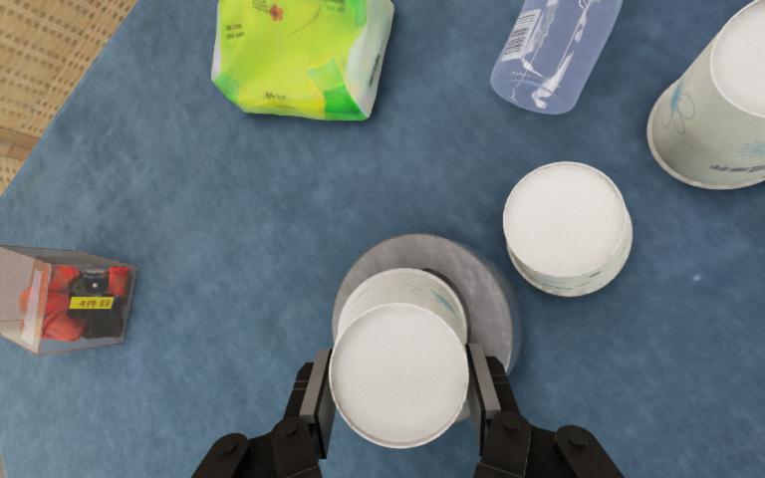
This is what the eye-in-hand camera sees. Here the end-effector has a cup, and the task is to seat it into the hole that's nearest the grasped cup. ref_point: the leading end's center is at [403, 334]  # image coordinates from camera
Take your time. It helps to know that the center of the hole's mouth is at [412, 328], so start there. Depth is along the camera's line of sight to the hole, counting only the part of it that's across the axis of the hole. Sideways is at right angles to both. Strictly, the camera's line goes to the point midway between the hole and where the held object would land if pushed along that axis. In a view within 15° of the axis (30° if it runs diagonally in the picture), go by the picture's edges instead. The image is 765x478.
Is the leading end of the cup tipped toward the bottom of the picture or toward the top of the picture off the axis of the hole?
Up
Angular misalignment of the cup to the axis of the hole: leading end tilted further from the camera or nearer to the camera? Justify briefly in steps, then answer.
Leading end at [403, 334]
50 mm back along its center line: [402, 354]
If it were straight, that would be at [363, 346]
The difference has a component of 32.2 px nearer to the camera
At about 1.94 px/mm, that's 32.2 / 1.94 = 16.6 mm
Its back end leans asin(16.6 / 50) = 19° that way, so its leading end points further from the camera
Answer: Further
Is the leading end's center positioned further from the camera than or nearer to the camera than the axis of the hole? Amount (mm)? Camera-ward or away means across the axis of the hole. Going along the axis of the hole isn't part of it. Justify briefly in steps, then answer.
Leading end at [403, 334], hole at [412, 328]
Gap along the axis ≈ 17.8 mm
Pushed straight in, it lands at [414, 330]
Its miss has a component of 1.2 px nearer to the camera
Scale that way ≈ 1.5 px/mm
Offset = 1.2 / 1.5 = 0.8 mm
Answer: 0.8 mm nearer
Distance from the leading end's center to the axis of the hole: 1.7 mm
